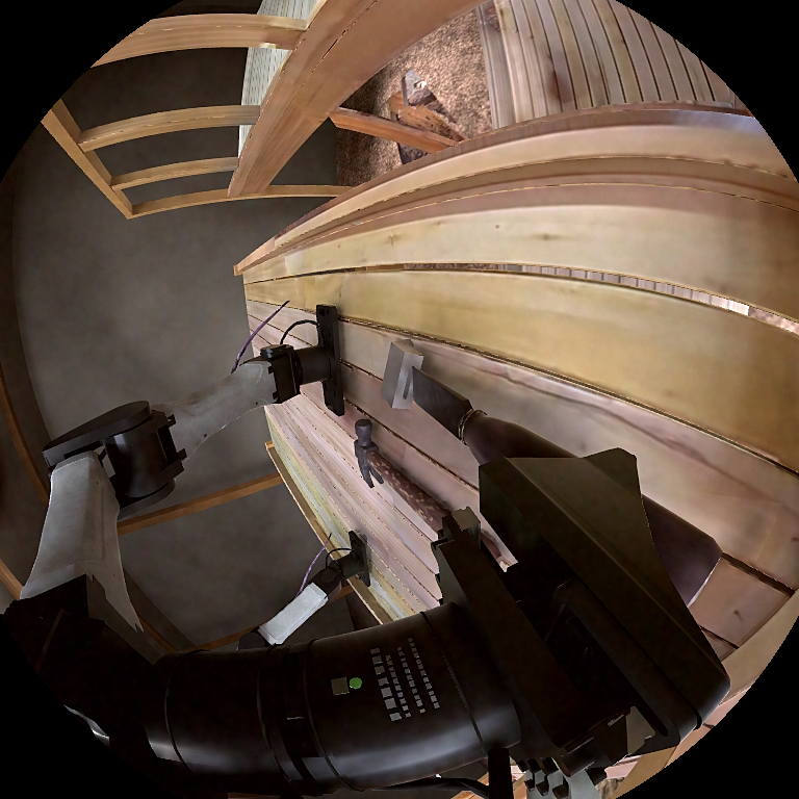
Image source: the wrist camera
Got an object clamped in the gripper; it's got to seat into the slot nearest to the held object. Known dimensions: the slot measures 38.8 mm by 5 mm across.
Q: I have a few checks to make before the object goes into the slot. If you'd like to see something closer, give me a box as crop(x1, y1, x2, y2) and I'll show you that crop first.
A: crop(370, 350, 490, 470)
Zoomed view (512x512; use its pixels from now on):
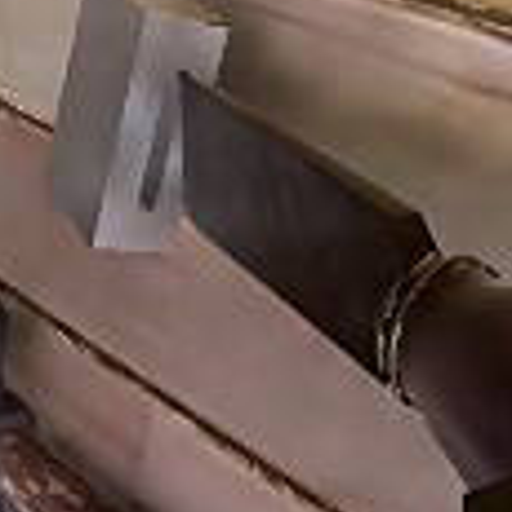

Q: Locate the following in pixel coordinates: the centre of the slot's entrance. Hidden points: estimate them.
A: (161, 142)

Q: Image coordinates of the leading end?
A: (182, 143)

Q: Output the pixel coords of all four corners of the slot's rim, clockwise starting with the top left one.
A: (170, 66), (189, 69), (153, 214), (135, 212)

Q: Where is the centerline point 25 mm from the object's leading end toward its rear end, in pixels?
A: (223, 172)

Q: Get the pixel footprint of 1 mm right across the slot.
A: 3.9

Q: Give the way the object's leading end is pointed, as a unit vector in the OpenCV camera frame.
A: [-0.33, -0.31, 0.89]

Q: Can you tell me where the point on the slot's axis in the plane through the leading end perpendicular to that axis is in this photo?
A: (166, 146)

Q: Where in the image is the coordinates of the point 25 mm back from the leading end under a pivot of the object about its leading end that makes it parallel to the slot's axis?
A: (219, 180)

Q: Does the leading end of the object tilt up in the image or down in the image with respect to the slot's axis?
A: Down

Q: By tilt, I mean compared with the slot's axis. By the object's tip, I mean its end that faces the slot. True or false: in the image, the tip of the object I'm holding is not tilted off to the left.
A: False

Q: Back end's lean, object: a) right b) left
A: a

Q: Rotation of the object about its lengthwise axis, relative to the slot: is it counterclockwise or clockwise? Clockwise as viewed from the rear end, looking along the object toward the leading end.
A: Counterclockwise

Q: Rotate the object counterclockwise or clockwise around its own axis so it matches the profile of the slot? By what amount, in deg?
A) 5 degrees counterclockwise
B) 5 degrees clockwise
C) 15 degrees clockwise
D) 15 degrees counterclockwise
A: C
